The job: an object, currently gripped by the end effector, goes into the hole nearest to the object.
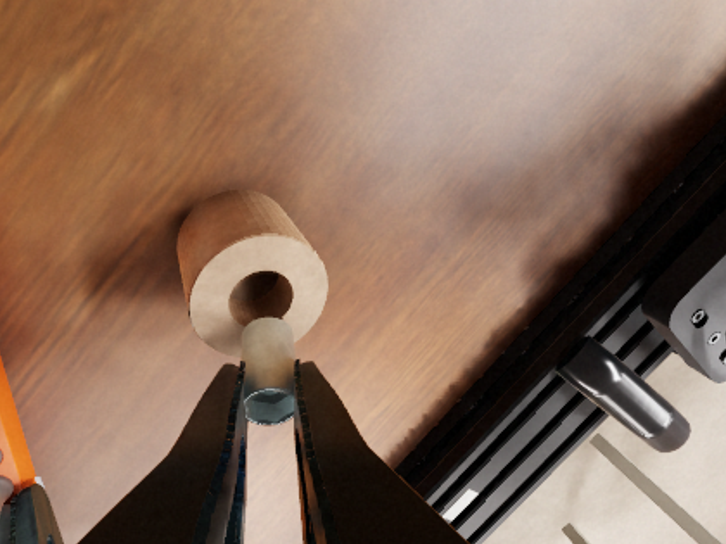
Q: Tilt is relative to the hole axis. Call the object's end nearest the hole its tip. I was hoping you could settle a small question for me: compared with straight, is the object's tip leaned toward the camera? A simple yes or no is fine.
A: Yes

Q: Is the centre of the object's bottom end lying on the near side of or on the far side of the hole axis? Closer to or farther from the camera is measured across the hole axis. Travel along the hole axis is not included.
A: far side

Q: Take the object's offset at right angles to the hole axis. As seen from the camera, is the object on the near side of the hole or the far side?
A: far
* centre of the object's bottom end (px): [267, 334]
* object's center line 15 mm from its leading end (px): [269, 385]
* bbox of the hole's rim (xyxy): [228, 270, 293, 328]
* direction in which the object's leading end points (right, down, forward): [-0.07, -0.51, 0.86]
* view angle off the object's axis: 45°
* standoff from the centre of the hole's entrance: 3.3 mm
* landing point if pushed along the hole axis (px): [264, 326]
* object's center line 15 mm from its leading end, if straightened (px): [285, 377]
